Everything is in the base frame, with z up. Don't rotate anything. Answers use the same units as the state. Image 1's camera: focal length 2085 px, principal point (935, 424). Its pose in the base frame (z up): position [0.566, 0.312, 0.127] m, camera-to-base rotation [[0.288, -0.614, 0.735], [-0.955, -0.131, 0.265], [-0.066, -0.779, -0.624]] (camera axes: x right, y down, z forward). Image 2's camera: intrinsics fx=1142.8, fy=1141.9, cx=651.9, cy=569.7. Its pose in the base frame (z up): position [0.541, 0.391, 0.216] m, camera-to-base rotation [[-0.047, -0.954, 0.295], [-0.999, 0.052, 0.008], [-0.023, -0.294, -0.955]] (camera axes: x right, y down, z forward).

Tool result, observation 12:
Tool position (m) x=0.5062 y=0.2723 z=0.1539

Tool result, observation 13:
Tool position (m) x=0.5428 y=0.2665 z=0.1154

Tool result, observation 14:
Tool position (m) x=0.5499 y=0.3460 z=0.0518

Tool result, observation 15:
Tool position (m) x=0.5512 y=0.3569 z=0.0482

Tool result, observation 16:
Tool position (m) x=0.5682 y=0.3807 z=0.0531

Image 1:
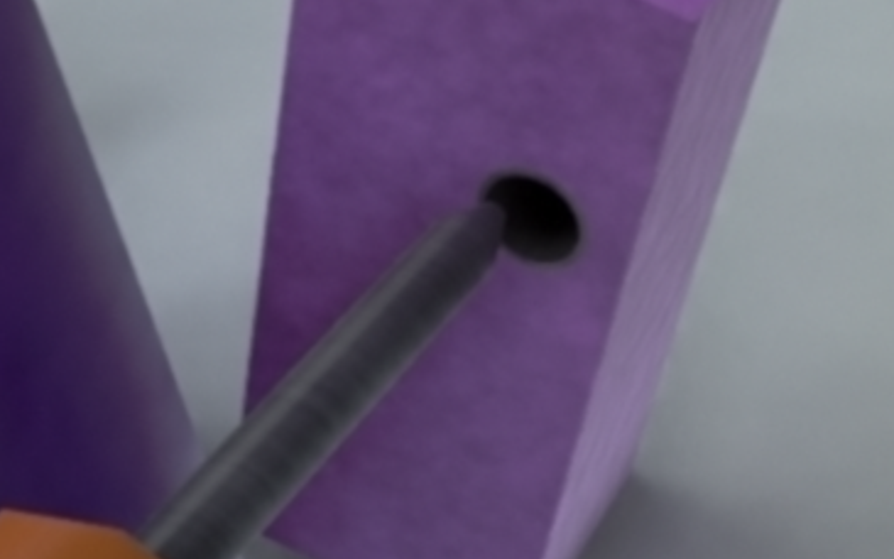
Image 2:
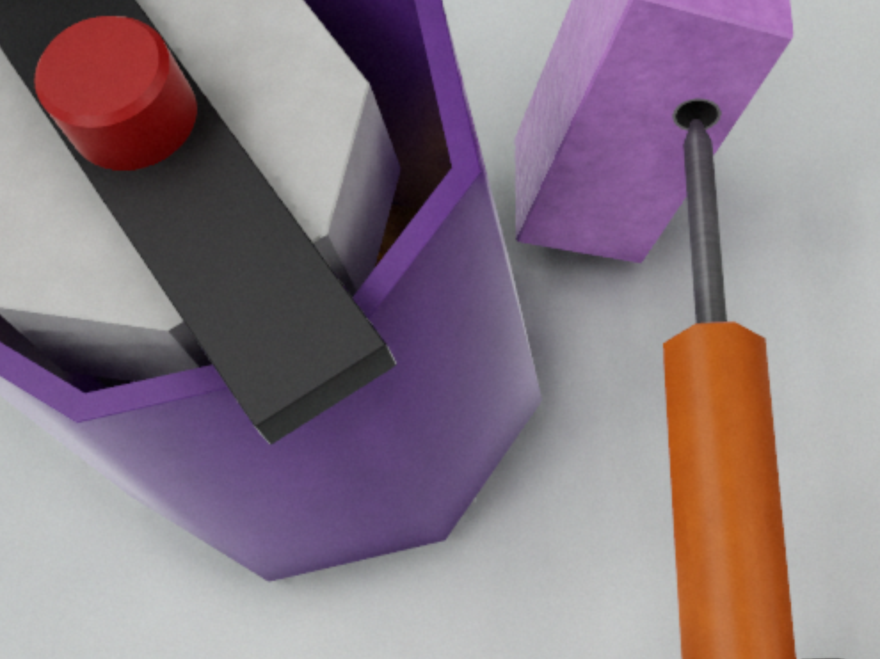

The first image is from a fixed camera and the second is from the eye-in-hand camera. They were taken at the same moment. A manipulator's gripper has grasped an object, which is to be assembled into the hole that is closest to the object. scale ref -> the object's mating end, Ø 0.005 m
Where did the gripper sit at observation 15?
x=0.5512 y=0.3569 z=0.0482
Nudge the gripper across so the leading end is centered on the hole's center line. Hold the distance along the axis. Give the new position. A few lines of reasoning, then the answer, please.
Now at x=0.5682 y=0.3807 z=0.0531
Move by x=0.0000 y=-0.0004 z=-0.0030
x: 0.5682 + 0.0000 = 0.5682
y: 0.3807 - 0.0004 = 0.3803
z: 0.0531 - 0.0030 = 0.0501
=> x=0.5682 y=0.3803 z=0.0501
